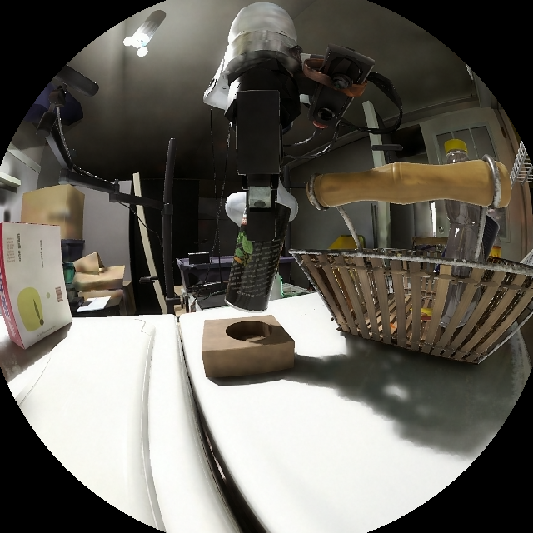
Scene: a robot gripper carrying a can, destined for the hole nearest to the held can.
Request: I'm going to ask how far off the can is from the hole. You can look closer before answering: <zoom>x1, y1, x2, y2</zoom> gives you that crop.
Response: <zoom>170, 250, 340, 420</zoom>
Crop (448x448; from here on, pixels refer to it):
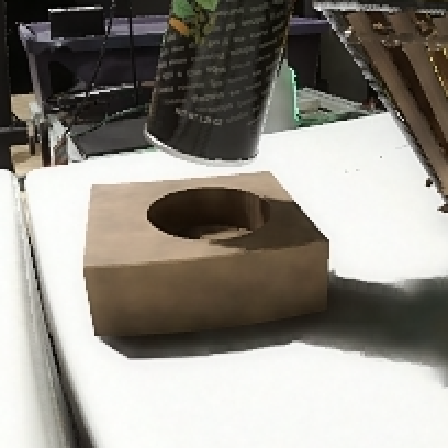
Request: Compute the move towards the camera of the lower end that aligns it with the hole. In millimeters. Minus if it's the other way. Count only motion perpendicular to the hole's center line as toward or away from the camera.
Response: 2.7
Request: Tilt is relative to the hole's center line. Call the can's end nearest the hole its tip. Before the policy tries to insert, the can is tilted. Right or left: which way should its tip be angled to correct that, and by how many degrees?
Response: Right, 14 degrees
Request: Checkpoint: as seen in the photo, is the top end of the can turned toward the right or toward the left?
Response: right
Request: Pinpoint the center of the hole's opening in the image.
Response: (209, 210)
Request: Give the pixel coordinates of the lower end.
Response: (200, 143)
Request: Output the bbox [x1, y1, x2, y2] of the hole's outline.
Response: [146, 187, 271, 240]
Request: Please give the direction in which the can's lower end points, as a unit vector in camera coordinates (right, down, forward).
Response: [-0.23, 0.96, 0.12]
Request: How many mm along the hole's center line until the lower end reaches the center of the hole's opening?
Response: 24.6 mm
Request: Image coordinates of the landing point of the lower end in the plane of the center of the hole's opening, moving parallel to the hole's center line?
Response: (203, 207)
